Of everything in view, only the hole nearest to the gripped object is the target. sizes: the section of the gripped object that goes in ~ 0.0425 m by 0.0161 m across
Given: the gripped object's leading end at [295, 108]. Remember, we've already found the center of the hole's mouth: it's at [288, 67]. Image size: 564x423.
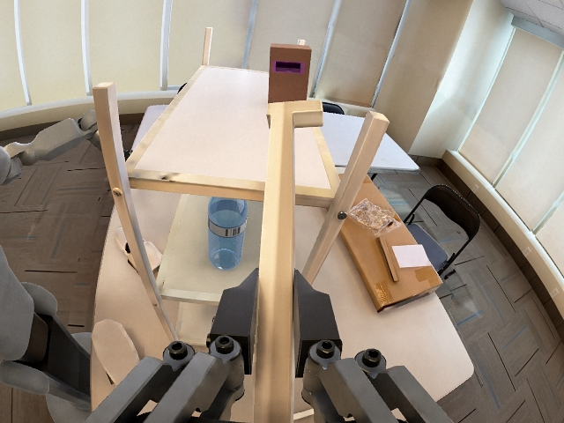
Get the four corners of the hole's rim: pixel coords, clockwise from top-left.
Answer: [275, 61], [302, 63], [301, 72], [275, 71]
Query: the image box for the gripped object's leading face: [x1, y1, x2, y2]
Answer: [267, 98, 321, 118]
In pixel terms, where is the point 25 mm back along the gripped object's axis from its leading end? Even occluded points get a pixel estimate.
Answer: [295, 127]
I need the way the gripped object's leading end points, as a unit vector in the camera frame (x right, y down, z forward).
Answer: [0.02, -0.83, 0.55]
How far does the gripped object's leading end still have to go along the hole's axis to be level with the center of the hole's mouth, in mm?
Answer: Hard to tell when looking along the axis: about 217 to 264 mm. A side view would help.
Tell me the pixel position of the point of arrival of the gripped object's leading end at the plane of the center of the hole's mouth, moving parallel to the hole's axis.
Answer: [288, 55]
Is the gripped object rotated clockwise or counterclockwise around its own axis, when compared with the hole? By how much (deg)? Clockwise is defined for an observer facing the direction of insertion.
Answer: 10.2° counterclockwise
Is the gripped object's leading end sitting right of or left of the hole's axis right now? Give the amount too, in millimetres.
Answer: 0.8 mm left
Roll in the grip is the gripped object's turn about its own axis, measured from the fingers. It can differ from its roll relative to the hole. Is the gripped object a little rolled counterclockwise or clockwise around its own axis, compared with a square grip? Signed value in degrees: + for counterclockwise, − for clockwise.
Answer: +9.5
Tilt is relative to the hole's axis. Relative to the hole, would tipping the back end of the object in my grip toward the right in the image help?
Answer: Yes
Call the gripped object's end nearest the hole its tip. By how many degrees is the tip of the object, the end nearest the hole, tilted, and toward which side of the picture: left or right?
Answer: 1.5° to the right
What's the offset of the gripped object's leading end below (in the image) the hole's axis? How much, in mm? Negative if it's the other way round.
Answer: -19.7
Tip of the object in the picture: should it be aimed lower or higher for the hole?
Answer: lower
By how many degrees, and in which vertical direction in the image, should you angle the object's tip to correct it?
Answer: 12.7° down
